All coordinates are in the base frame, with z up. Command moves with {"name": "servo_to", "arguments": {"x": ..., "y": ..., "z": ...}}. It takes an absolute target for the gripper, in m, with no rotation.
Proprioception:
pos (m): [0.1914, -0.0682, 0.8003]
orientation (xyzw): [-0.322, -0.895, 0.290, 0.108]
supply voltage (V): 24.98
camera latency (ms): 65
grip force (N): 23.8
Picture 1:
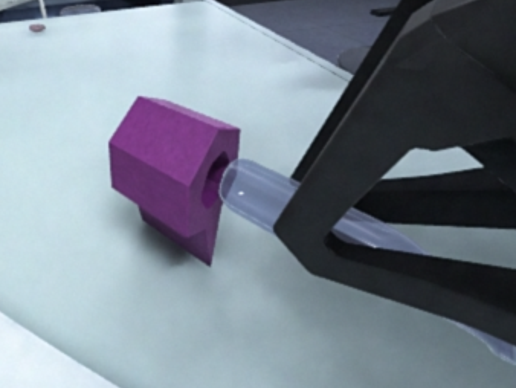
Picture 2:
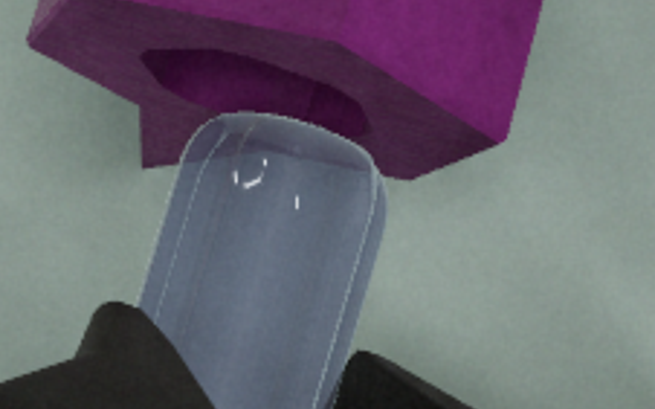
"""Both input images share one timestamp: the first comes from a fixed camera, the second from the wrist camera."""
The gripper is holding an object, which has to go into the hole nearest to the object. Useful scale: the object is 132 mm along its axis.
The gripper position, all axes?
[0.1914, -0.0682, 0.8003]
